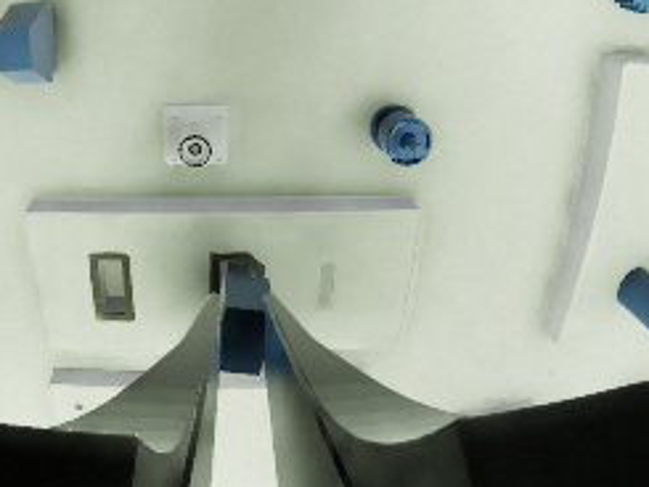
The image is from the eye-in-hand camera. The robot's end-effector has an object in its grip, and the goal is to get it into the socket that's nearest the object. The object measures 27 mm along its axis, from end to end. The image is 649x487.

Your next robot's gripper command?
It's lined up and straight, so slide it straight in.
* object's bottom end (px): [237, 287]
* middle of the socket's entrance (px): [236, 287]
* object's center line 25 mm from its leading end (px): [242, 338]
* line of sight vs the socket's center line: 32°
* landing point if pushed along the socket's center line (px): [237, 286]
